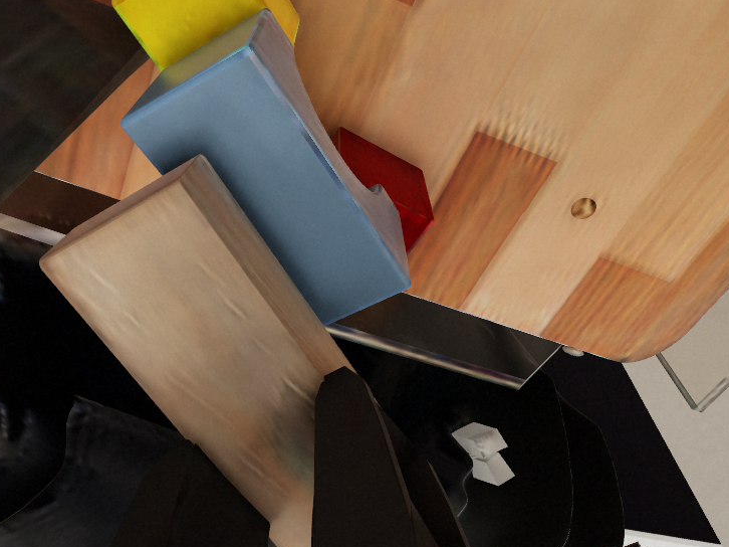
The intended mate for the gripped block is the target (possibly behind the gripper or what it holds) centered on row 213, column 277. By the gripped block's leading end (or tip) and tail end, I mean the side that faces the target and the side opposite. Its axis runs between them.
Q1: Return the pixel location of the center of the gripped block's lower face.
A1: [274, 370]
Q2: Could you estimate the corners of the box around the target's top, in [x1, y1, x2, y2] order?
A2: [113, 41, 415, 341]
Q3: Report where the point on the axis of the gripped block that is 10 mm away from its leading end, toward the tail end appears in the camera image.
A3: [266, 405]
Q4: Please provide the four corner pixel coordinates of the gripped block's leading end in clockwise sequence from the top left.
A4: [77, 225], [201, 150], [442, 493], [330, 539]
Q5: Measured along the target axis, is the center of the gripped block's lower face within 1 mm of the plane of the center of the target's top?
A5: No
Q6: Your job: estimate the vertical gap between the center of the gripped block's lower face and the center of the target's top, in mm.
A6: 12.4 mm
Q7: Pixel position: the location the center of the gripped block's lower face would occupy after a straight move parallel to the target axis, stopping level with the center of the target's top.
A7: [280, 326]
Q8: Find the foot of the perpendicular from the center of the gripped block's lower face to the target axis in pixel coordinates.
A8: [270, 252]
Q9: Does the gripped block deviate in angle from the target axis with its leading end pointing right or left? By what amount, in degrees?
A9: Right, 3.8°
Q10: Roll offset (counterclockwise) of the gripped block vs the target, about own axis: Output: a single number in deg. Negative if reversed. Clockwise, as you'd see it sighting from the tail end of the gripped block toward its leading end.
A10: 1.0
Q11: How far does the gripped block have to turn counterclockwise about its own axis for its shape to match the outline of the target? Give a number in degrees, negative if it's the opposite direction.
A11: -1.0
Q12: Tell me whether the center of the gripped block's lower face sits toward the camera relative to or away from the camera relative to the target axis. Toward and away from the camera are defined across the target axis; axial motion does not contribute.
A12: Away
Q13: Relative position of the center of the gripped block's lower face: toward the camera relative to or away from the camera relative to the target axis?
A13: Away
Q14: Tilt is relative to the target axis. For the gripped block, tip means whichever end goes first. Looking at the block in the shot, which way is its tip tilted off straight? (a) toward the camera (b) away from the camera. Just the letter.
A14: b
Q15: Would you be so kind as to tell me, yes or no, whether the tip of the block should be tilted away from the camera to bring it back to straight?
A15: No
